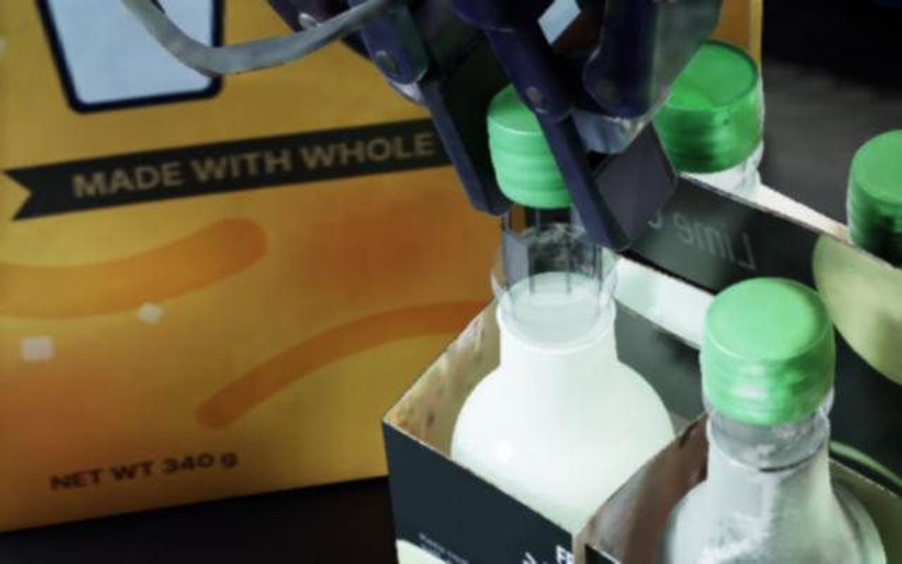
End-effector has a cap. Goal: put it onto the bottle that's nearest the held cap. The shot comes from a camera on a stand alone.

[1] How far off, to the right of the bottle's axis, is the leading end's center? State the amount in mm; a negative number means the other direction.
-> 2.5

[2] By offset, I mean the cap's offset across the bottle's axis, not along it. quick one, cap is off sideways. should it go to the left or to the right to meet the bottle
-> to the left

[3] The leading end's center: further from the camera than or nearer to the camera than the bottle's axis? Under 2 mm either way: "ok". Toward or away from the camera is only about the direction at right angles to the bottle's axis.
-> ok

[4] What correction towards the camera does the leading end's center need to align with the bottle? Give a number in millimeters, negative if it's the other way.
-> 1.1

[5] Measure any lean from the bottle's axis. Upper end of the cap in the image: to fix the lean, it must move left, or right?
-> right

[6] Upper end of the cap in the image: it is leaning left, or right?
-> left

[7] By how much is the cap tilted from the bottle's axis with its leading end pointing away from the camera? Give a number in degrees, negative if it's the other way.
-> -11

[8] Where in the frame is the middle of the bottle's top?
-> [551, 214]

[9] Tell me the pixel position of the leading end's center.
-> [561, 176]

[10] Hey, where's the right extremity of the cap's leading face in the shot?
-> [625, 166]

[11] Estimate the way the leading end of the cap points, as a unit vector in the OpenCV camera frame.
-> [0.17, 0.83, 0.53]

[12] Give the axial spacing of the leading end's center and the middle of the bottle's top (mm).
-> 9.2

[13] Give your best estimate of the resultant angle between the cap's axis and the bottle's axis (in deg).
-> 12
